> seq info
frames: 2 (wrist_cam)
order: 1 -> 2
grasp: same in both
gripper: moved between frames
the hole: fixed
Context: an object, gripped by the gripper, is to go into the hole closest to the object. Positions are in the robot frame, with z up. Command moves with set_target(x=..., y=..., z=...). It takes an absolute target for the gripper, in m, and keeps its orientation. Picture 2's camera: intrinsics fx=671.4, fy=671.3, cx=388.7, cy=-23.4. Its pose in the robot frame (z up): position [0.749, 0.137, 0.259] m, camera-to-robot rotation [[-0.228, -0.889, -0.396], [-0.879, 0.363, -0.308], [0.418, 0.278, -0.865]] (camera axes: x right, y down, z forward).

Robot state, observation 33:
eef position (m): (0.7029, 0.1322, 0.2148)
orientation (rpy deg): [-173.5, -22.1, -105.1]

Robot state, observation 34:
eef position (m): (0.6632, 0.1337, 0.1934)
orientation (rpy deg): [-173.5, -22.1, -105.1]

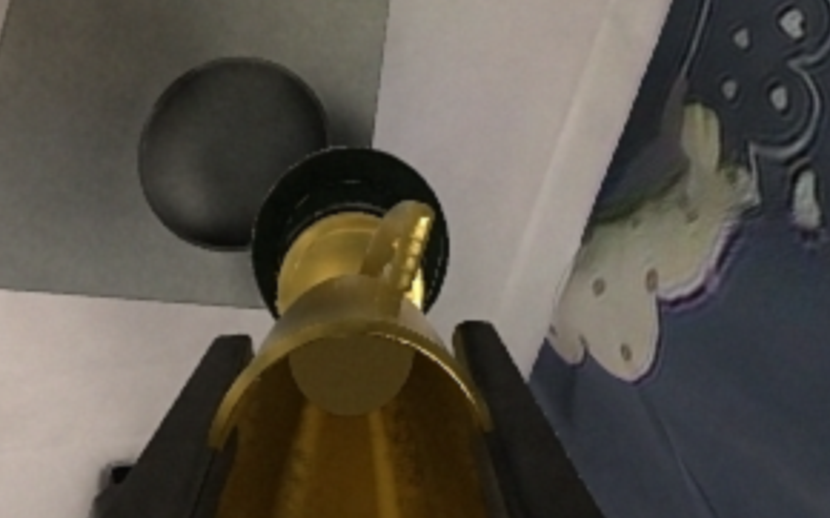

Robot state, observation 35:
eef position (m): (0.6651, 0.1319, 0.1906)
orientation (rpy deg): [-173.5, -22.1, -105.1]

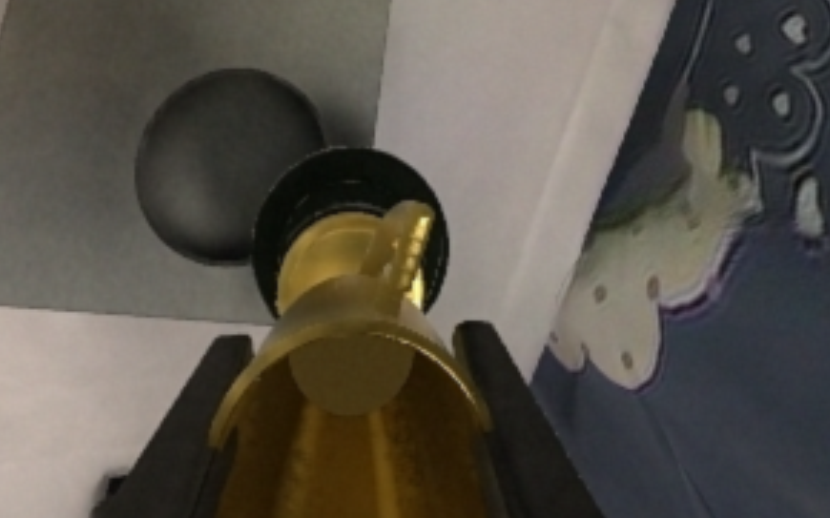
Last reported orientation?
[-173.5, -22.1, -105.1]
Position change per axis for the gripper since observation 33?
(-0.0378, -0.0003, -0.0242)
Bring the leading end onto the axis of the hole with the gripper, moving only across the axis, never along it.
set_target(x=0.6899, y=0.1490, z=0.1750)
